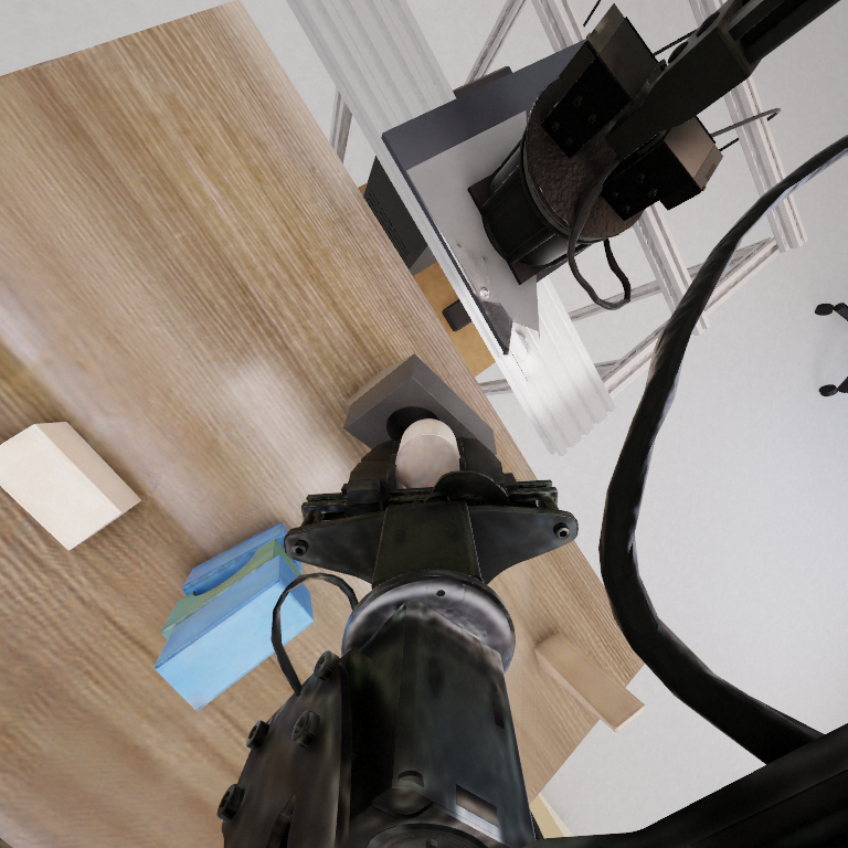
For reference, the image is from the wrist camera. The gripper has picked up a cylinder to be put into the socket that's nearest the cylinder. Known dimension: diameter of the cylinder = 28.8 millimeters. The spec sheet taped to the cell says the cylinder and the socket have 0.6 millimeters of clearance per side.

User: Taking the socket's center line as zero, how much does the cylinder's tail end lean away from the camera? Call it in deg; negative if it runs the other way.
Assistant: -27
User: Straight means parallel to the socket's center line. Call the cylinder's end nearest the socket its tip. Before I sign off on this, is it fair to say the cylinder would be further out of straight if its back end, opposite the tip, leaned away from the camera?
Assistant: No
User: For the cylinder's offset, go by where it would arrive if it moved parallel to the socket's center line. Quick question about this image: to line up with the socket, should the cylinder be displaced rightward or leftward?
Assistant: It should be displaced leftward.
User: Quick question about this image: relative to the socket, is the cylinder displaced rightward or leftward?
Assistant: It's displaced rightward.
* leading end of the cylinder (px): (428, 445)
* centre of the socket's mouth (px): (413, 428)
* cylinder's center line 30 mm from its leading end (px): (428, 465)
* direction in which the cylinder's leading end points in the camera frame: [0.02, -0.23, 0.97]
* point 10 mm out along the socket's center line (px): (412, 441)
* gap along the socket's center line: 11.4 mm
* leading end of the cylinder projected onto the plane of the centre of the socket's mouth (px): (429, 430)
